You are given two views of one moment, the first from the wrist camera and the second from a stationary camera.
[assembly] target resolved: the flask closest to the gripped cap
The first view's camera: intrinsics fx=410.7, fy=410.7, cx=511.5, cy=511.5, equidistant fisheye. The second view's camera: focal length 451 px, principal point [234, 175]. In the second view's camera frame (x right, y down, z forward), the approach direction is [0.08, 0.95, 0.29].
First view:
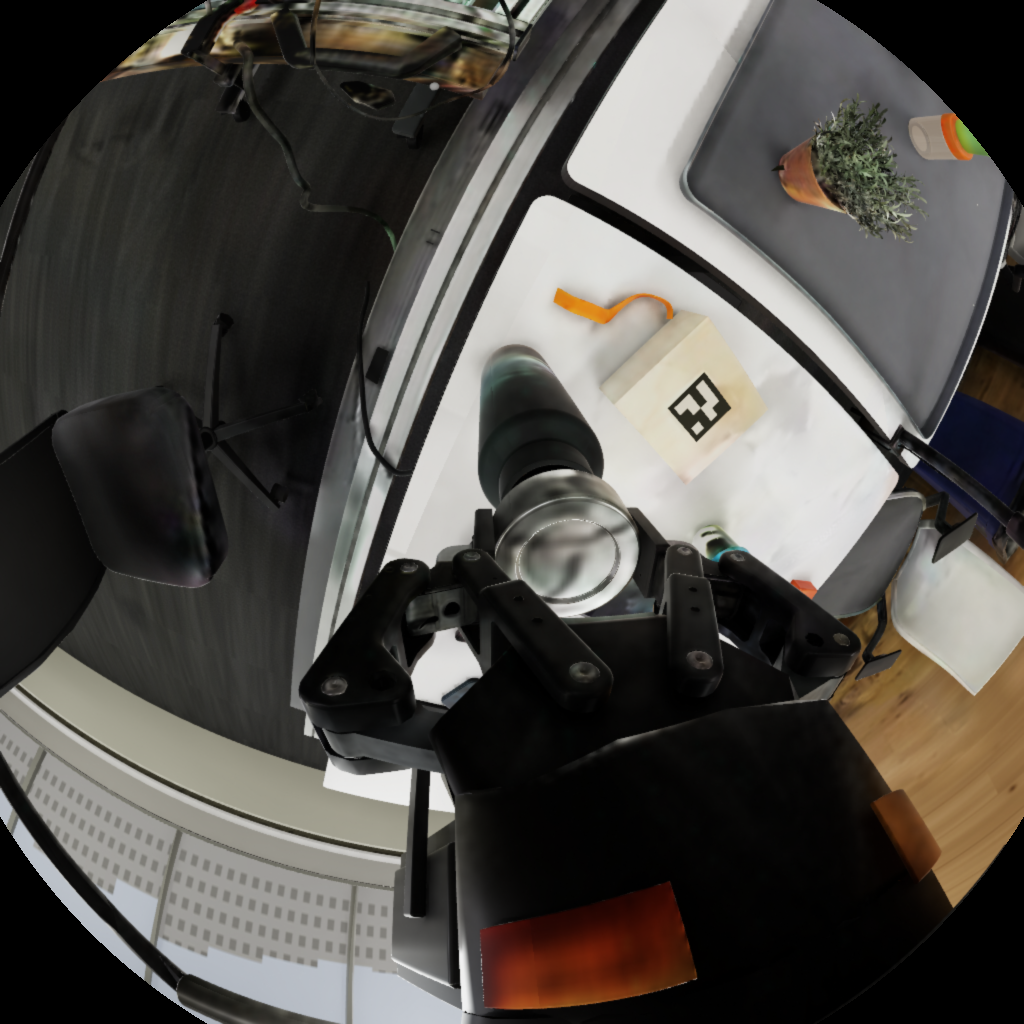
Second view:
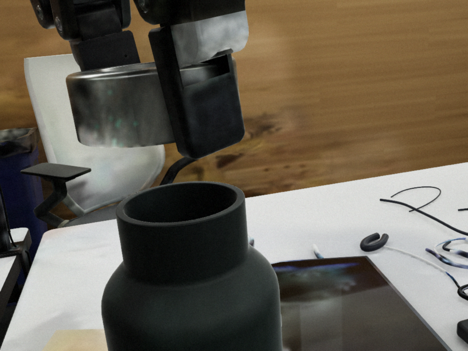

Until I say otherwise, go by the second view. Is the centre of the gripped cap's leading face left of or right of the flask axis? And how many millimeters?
Left, 4 mm
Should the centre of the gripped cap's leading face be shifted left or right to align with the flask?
Right
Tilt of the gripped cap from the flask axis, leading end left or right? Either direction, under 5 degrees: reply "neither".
neither
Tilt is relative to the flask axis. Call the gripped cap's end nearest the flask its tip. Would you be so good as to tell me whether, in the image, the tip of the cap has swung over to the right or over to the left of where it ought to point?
It has swung 1.5° over to the right.
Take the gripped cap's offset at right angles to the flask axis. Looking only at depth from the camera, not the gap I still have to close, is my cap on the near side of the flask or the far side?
It's on the near side.
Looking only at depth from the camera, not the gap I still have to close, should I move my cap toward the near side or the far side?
Toward the far side.
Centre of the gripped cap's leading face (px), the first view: [559, 532]
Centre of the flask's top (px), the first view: [551, 505]
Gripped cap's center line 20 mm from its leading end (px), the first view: [568, 561]
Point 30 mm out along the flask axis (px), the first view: [562, 543]
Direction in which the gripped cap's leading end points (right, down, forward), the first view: [-0.07, -0.51, 0.86]
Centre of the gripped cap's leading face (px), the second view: [161, 128]
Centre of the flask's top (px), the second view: [180, 200]
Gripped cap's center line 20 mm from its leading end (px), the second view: [152, 70]
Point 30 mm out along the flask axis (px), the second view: [171, 121]
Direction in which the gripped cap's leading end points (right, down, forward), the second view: [0.10, 0.95, 0.29]
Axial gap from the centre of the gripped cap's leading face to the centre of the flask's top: 29 mm
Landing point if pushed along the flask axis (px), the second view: [171, 204]
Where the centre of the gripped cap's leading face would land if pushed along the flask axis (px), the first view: [549, 496]
